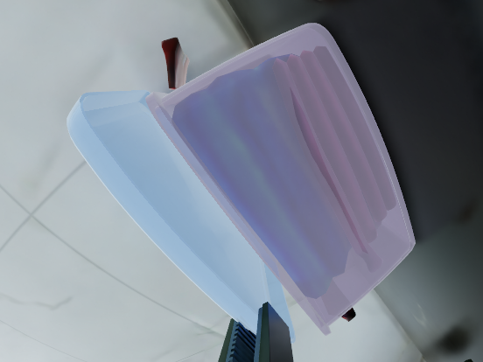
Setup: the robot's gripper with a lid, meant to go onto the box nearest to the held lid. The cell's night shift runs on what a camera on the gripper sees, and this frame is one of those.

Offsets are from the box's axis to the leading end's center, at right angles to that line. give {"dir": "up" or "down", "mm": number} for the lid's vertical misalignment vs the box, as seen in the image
{"dir": "up", "mm": 17.1}

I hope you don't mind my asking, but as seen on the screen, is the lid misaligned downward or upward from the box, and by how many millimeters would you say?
Upward, 17.1 mm

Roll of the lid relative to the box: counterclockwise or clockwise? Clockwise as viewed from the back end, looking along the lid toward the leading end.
counterclockwise

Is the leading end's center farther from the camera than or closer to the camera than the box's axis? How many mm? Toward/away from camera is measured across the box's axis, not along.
Hard to tell from this view: probably between 19.0 mm closer and 6.0 mm farther. A closer look or another angle would help.

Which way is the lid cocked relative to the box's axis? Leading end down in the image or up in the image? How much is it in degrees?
0 degrees

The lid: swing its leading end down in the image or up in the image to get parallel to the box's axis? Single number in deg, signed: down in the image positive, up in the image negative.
0
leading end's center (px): (211, 204)
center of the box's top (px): (244, 212)
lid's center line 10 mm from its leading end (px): (199, 212)
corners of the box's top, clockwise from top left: (136, 93), (172, 97), (284, 253), (331, 342)
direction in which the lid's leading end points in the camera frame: [0.82, -0.56, -0.15]
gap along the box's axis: 15.9 mm
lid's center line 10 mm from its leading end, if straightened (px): (199, 212)
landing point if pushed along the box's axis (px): (230, 191)
